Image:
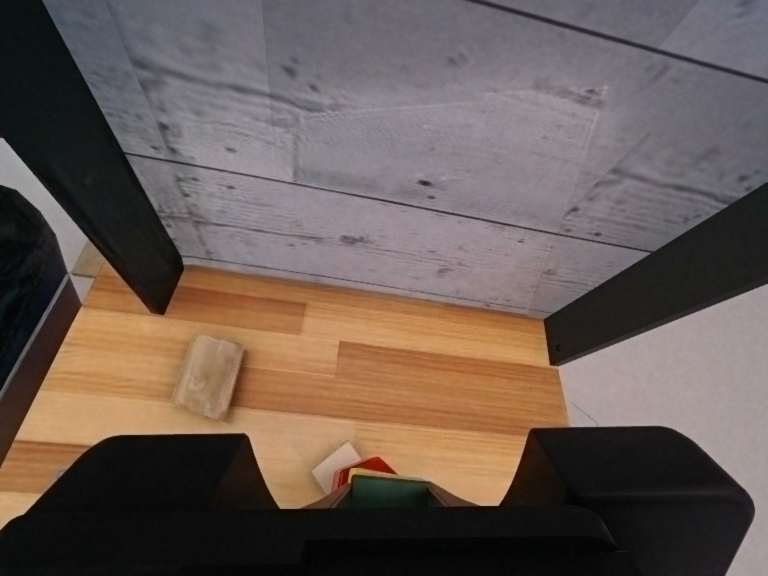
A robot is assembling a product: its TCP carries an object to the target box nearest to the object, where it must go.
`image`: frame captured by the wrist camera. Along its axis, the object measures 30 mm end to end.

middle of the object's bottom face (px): (387, 512)
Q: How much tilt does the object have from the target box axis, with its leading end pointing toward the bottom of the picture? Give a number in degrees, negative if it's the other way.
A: -1
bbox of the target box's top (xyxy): [344, 467, 417, 554]
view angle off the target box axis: 12°
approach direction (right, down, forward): [-0.20, 0.43, 0.88]
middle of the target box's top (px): (382, 509)
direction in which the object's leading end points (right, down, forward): [0.00, 0.42, 0.91]
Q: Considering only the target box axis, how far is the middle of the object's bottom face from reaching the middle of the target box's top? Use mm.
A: Hard to tell when looking along the axis: roughly 0 to 16 mm. A side view would settle it.
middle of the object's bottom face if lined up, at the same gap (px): (387, 512)
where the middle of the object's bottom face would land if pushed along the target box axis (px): (382, 509)
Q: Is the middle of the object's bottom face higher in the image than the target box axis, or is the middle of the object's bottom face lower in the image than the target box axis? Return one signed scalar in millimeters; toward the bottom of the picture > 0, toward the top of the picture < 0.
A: 0.2
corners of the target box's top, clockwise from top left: (358, 467), (417, 479), (408, 554), (344, 543)
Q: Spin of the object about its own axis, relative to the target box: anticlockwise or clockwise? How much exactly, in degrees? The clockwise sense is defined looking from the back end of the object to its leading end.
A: 5° anticlockwise
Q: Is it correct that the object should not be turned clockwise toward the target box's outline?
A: No
